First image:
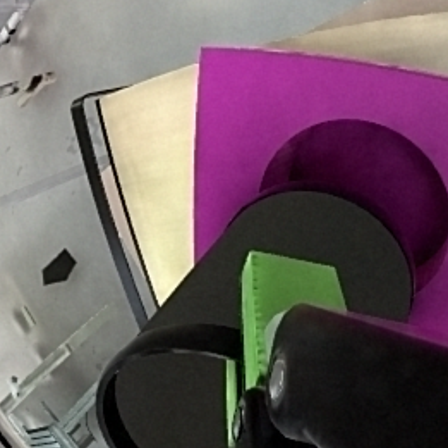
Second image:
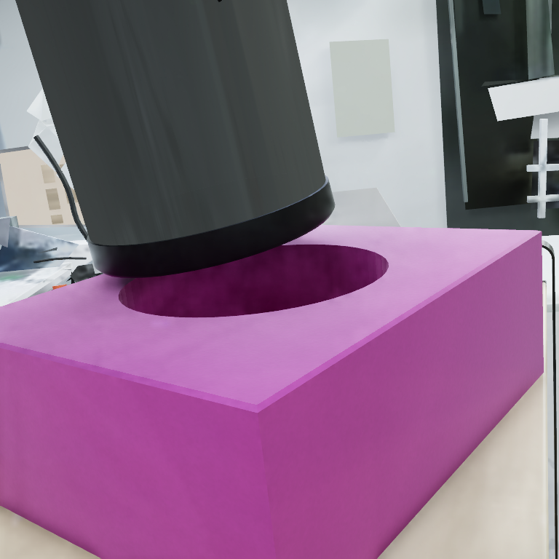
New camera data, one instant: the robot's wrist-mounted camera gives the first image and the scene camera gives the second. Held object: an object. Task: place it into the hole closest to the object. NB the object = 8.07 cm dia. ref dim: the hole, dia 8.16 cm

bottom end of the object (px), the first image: (316,274)
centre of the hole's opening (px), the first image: (349,220)
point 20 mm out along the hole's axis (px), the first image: (335,238)
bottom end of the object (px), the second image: (216,234)
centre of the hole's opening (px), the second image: (253,274)
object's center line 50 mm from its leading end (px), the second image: (175,80)
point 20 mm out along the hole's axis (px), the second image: (245,210)
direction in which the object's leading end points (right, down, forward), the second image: [0.22, 0.93, 0.30]
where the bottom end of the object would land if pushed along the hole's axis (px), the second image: (220,263)
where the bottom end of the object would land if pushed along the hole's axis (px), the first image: (323,264)
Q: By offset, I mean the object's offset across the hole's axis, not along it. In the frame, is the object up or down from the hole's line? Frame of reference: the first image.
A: It's down from the line in the frame.
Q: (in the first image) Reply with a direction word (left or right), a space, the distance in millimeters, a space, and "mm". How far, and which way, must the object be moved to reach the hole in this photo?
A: right 11.8 mm
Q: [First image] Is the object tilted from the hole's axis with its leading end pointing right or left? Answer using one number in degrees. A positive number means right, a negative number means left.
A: -6
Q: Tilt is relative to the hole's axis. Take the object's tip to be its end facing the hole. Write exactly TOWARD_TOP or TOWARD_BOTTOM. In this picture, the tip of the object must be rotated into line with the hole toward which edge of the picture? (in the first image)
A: TOWARD_BOTTOM
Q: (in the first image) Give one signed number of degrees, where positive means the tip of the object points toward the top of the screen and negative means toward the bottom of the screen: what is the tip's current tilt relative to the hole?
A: 4
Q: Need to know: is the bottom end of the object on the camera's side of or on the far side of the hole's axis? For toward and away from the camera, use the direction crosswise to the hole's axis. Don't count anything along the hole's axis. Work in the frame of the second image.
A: far side
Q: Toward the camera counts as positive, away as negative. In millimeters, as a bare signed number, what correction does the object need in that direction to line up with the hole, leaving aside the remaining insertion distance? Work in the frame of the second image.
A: 21.2
